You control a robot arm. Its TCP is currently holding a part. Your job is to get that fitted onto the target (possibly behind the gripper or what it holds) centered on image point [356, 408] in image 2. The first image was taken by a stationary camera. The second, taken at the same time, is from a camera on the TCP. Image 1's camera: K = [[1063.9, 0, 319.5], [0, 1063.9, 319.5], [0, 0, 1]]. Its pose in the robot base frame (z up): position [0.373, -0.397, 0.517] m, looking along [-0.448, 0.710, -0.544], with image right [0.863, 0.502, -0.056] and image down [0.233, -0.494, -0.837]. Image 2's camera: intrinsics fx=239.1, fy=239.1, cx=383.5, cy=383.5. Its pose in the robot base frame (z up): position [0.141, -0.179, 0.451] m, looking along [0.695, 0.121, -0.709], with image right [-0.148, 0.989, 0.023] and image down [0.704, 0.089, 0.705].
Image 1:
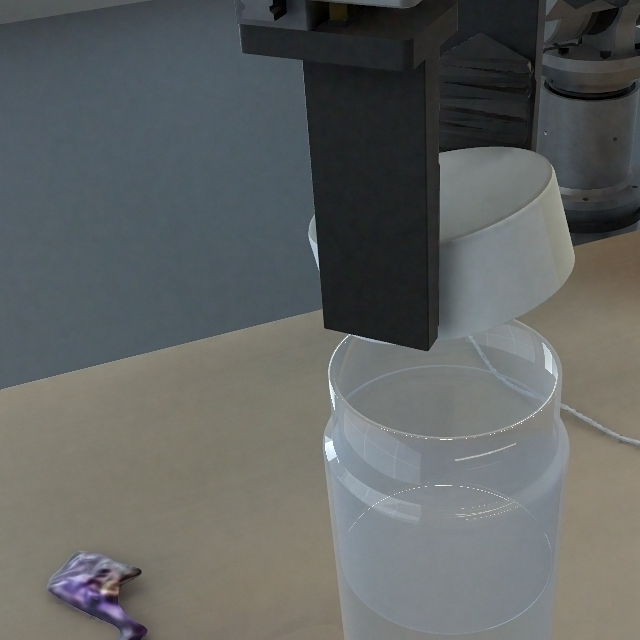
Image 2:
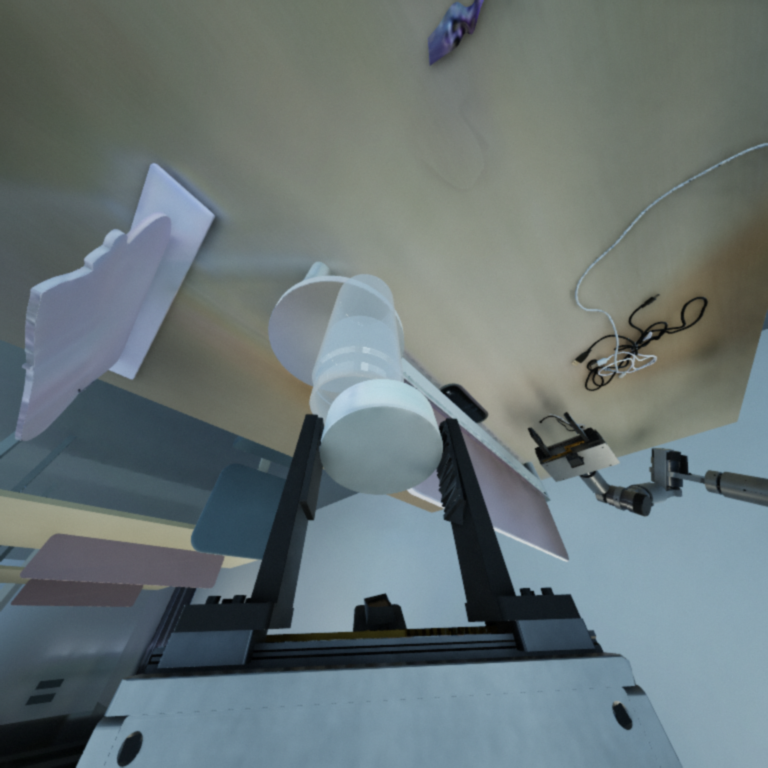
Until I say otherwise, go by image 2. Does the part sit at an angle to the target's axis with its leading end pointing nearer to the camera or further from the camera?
further
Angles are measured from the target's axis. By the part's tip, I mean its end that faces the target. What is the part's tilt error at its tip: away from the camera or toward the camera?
The tip is off by 15° away from the camera.
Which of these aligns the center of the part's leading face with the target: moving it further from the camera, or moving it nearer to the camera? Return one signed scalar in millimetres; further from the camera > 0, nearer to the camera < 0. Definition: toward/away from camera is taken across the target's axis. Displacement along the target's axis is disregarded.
+4.1
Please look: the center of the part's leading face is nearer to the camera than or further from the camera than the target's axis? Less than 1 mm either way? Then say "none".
nearer
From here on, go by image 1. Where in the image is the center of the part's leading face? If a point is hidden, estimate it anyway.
(451, 281)
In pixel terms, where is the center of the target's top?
(443, 366)
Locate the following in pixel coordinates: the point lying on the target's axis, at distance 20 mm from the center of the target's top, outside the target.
(444, 305)
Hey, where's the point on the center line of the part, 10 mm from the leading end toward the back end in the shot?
(442, 249)
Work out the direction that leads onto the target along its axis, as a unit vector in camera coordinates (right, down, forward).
[0.06, 0.84, 0.54]
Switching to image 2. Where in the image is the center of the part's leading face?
(380, 425)
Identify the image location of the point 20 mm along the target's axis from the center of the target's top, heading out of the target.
(354, 432)
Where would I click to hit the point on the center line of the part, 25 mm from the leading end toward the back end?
(382, 454)
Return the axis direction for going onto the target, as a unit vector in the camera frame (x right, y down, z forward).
[-0.02, -0.71, 0.71]
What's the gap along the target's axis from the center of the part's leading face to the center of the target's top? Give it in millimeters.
17.2 mm
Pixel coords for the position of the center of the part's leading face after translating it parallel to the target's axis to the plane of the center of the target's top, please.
(380, 405)
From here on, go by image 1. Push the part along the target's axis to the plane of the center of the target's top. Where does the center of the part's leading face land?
(450, 331)
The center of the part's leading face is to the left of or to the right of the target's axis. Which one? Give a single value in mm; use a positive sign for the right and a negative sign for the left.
+1.7
